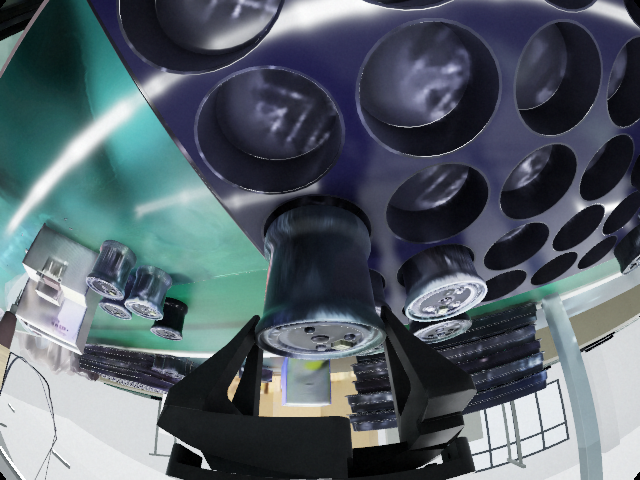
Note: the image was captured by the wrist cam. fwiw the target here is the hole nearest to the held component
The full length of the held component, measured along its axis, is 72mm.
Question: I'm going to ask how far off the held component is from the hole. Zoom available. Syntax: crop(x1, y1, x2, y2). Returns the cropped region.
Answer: crop(200, 140, 450, 390)
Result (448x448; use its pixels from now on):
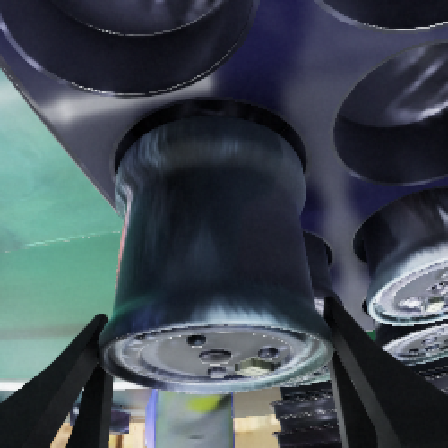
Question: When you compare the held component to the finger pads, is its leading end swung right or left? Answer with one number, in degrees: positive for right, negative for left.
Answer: 1
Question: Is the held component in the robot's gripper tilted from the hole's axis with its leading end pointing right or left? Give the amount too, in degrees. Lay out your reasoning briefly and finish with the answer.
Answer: Leading end at (210,181)
50 mm back along its center line: (213,301)
If it were straight, that would be at (212,301)
The difference has a component of 1.7 px right
At about 3.09 px/mm, that's 1.7 / 3.09 = 0.6 mm
Its rear end leans asin(0.6 / 50) = 1° that way, so its leading end points left
Final answer: Left, 1°
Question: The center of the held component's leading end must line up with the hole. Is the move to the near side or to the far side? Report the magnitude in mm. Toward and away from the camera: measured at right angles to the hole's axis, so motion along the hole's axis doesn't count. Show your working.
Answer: Leading end at (210,181), hole at (210,171)
Gap along the axis ≈ 2.4 mm
Pushed straight in, it lands at (210,176)
Its miss has a component of 5.5 px to the far side
Scale that way ≈ 1.68 px/mm
Offset = 5.5 / 1.68 = 3.3 mm
Final answer: Near side, 3.3 mm
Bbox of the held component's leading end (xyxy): [118, 113, 301, 232]
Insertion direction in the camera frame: [-0.02, -0.77, 0.63]
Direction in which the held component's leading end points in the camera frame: [-0.03, -0.77, 0.63]
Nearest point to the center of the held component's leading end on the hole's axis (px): (210,176)
